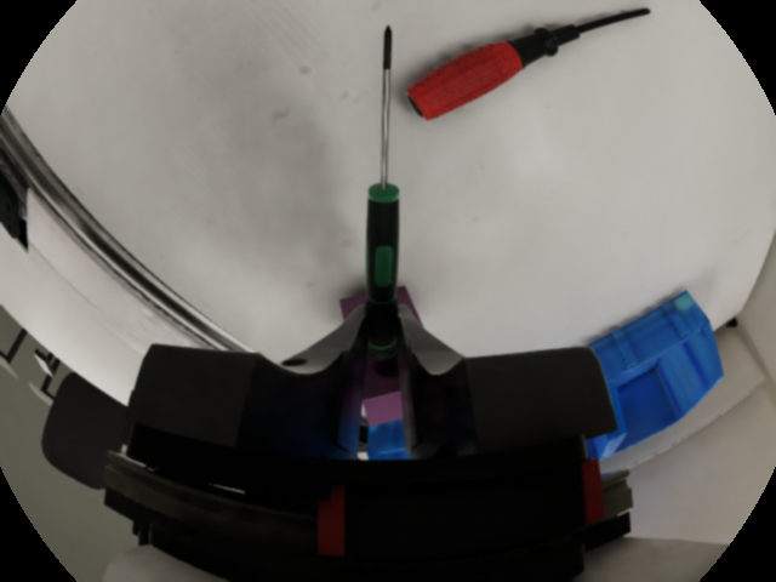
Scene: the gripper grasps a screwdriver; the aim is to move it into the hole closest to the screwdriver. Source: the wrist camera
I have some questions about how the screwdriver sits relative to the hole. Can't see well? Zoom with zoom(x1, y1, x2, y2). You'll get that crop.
zoom(300, 260, 470, 430)
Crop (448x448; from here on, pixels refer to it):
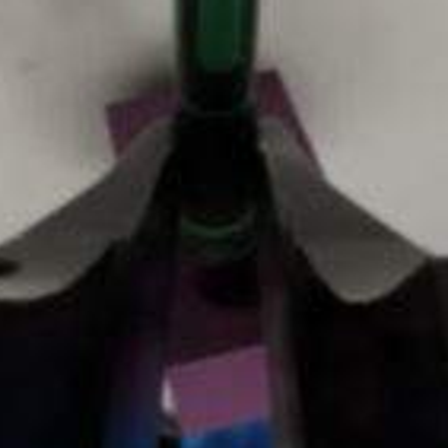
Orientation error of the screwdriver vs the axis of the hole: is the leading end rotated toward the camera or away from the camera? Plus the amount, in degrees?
5° away
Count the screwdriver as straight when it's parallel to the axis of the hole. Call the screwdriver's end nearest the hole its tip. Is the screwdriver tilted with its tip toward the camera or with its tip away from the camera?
It's tilted 5° with its tip away from the camera.
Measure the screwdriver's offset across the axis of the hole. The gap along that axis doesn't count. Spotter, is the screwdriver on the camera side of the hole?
No
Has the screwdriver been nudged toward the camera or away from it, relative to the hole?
Away from it
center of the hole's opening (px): [238, 262]
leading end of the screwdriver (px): [212, 231]
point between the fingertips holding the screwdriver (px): [210, 103]
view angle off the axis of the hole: 32°
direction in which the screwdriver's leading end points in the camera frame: [-0.03, 0.65, 0.76]
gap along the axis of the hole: 0.96 cm
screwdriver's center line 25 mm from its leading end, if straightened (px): [205, 156]
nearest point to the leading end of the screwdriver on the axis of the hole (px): [237, 238]
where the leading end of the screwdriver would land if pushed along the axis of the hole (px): [215, 255]
